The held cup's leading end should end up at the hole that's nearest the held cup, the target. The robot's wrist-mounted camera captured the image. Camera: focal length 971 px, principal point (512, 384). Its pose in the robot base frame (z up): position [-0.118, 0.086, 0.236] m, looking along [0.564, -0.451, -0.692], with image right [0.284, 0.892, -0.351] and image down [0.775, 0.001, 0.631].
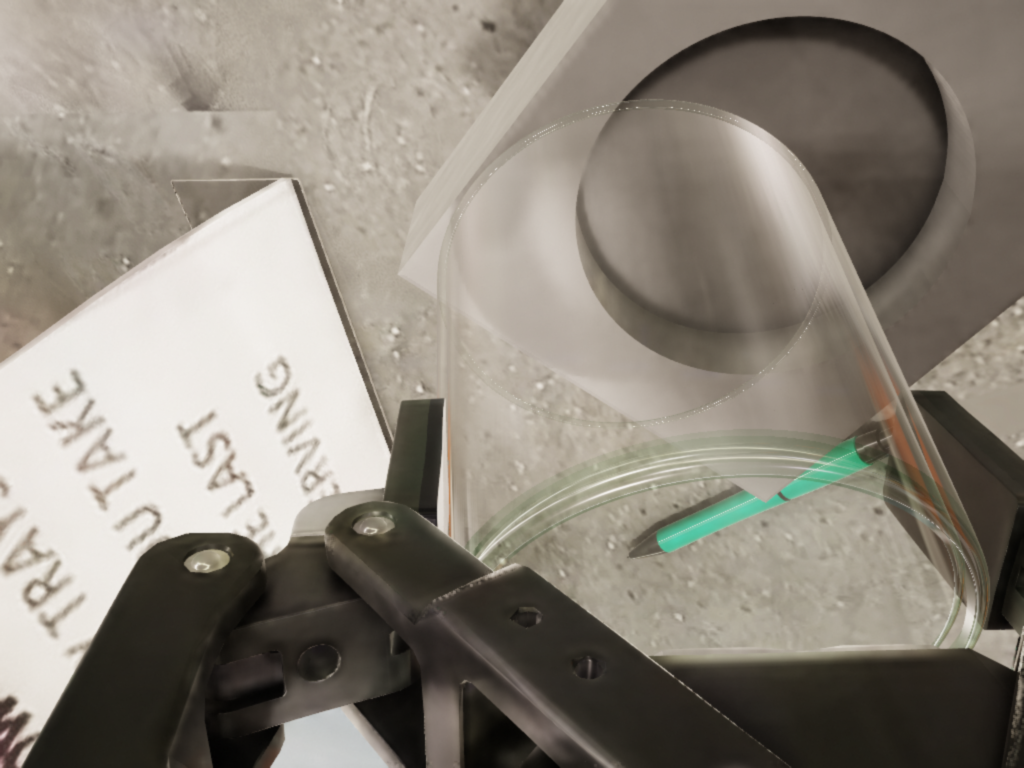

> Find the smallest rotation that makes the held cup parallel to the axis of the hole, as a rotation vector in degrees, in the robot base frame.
[2, -5, 2]
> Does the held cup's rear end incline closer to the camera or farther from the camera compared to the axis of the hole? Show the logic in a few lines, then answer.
If it were straight, the held cup would be seen about 31° from end-on
It's seen about 36° from end-on
Its rear end leans 36 - 31 = 5° farther from the camera, so its leading end points closer to the camera
=> farther
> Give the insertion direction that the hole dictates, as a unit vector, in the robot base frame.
[0.00, -0.33, -0.94]
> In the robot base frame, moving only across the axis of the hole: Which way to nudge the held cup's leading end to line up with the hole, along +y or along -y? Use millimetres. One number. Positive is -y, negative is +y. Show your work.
Move right ≈ 31.2 mm, along [-0.04, 0.94, -0.33]
Move farther from the camera ≈ 3.7 mm, along [1.00, 0.04, -0.01]
y: 31.2 × 0.94 + 3.7 × 0.04 = 29.5 mm
=> -29.5
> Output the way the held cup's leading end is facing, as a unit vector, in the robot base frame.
[-0.08, -0.37, -0.93]
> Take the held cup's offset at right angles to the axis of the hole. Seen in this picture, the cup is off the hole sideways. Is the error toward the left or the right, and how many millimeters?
Toward the left, 31.2 mm
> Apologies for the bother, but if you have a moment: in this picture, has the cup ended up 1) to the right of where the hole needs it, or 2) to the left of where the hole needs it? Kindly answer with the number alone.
2
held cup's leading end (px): (632, 281)
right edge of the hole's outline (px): (976, 159)
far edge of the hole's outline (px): (802, 368)
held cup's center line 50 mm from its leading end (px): (667, 450)
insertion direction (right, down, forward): [0.03, -0.60, 0.80]
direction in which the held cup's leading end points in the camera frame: [-0.03, -0.65, 0.76]
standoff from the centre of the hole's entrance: 17.2 mm
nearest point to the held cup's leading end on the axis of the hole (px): (786, 255)
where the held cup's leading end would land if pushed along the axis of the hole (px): (627, 241)
